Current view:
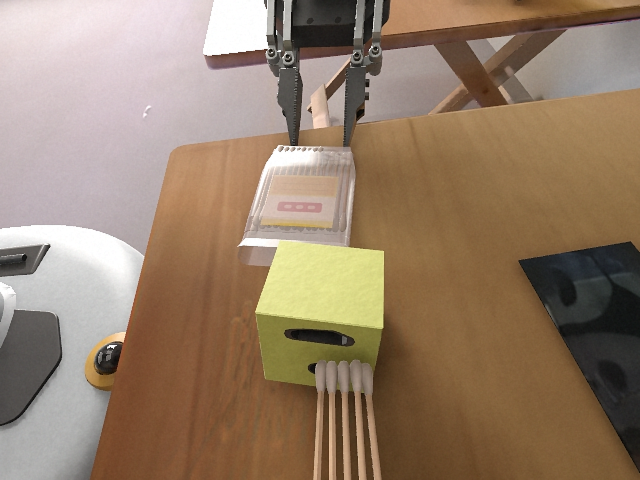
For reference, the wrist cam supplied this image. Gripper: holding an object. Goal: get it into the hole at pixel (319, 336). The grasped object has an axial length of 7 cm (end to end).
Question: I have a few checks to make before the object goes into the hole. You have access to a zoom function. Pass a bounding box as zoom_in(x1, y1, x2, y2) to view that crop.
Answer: zoom_in(230, 270, 440, 480)
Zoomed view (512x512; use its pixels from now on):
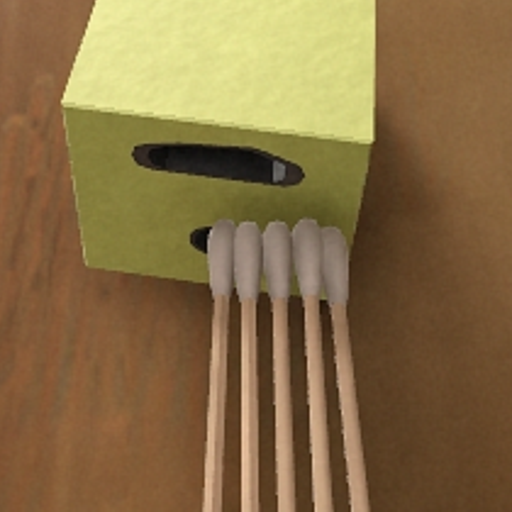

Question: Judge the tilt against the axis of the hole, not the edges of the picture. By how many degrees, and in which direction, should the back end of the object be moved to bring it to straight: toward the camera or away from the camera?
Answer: 10°, away from the camera

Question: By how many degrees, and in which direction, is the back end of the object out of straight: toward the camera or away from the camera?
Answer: 10°, toward the camera
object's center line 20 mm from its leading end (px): [280, 341]
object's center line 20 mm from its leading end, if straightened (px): [263, 354]
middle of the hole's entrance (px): [217, 160]
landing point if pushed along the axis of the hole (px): [278, 204]

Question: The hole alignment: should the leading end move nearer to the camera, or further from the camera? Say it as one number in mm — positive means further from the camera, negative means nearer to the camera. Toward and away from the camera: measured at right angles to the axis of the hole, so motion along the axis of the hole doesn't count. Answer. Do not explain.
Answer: -8.7

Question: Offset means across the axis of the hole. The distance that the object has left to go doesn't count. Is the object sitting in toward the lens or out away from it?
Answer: out

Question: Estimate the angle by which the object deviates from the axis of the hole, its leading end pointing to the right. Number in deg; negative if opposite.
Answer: -5

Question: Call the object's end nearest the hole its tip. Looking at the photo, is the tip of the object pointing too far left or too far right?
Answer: It's pointing too far left.
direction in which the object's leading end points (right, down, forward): [0.03, -0.50, 0.86]
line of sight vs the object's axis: 48°
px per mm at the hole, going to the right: 6.8

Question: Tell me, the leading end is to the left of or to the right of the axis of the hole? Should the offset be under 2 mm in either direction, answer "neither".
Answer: right
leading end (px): [276, 221]
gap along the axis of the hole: 3.0 mm
